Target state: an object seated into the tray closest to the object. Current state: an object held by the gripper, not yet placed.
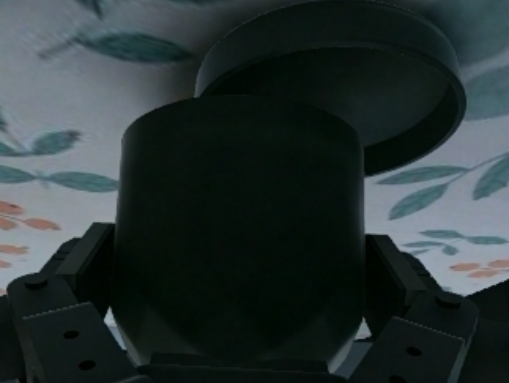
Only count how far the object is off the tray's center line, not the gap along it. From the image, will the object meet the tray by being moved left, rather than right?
No

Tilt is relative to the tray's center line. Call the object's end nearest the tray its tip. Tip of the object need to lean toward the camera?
No

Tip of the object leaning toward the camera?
Yes

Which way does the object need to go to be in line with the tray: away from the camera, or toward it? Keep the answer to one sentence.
It needs to go toward the camera.

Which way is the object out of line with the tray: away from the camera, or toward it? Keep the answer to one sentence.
It is out of line away from the camera.
